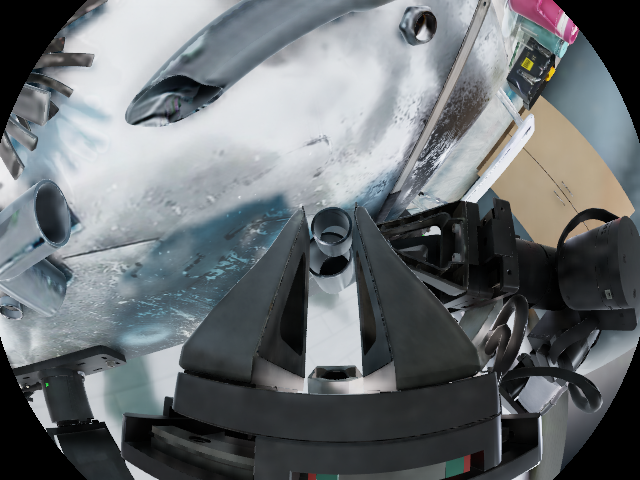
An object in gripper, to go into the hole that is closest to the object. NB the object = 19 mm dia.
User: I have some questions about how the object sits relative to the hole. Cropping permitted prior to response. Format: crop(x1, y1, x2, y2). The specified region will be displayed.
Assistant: crop(290, 180, 410, 300)
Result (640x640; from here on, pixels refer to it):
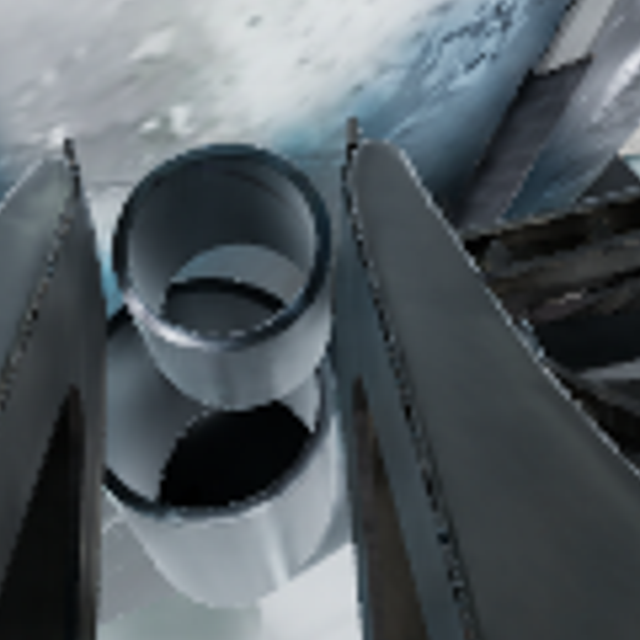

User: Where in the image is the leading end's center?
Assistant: x=238, y=320

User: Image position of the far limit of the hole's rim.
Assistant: x=177, y=293

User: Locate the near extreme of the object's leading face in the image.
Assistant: x=260, y=407

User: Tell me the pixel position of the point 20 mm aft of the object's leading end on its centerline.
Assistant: x=223, y=257

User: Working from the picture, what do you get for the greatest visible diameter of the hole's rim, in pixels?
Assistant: 232 px

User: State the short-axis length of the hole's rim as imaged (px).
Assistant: 216 px

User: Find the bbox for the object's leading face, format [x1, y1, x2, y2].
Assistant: [148, 233, 330, 409]

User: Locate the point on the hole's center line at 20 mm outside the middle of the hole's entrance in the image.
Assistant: x=179, y=322

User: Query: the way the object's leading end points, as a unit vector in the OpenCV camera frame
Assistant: [0.13, 0.27, 0.95]

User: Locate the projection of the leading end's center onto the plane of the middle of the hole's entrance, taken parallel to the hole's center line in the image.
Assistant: x=241, y=332

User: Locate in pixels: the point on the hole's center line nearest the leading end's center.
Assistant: x=198, y=385

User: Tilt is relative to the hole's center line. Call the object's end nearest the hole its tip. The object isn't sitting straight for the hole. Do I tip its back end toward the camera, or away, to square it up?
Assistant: Away

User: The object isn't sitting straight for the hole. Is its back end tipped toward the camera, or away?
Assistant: Toward

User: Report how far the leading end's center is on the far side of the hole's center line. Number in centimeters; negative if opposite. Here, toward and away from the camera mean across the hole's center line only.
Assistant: 0.6

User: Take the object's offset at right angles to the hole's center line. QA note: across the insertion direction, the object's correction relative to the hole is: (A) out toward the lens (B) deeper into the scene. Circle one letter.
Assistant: A

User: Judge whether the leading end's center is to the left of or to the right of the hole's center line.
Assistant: right
